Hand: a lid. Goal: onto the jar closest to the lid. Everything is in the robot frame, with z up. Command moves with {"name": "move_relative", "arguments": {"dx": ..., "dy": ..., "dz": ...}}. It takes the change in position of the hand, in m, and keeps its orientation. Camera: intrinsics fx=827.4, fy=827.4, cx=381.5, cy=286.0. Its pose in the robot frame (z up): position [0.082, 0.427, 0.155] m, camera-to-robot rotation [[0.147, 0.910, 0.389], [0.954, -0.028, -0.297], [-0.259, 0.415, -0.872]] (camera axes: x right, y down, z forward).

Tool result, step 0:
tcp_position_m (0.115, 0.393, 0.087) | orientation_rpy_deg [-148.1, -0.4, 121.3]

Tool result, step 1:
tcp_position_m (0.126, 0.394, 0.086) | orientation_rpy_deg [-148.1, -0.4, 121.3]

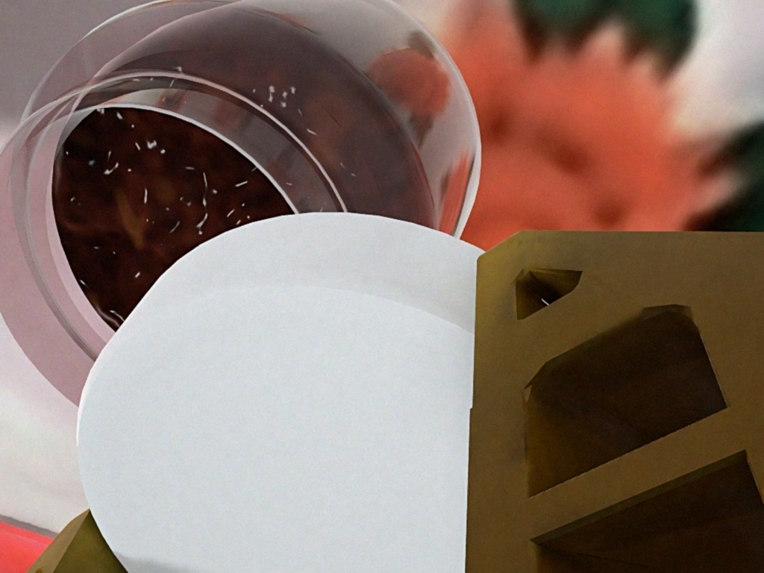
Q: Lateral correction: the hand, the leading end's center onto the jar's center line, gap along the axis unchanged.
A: {"name": "move_relative", "arguments": {"dx": -0.014, "dy": -0.030, "dz": 0.000}}
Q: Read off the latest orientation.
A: [-148.1, -0.4, 121.3]
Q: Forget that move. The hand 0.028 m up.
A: {"name": "move_relative", "arguments": {"dx": 0.000, "dy": 0.000, "dz": 0.028}}
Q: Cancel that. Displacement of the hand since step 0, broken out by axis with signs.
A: (0.011, 0.001, -0.001)
